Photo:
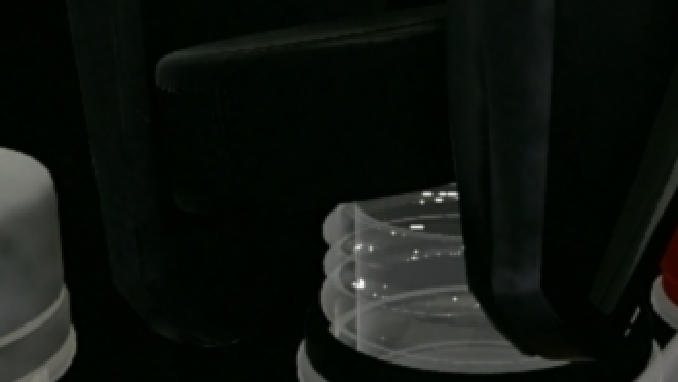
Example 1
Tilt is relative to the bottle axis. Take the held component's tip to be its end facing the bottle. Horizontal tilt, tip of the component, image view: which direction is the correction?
Left

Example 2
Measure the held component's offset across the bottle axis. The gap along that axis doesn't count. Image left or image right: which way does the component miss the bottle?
Image left

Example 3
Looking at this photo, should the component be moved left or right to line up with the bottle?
It should be moved right.

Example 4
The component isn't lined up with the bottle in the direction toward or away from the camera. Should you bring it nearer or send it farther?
Farther

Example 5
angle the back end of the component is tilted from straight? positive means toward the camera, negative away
-8.1°
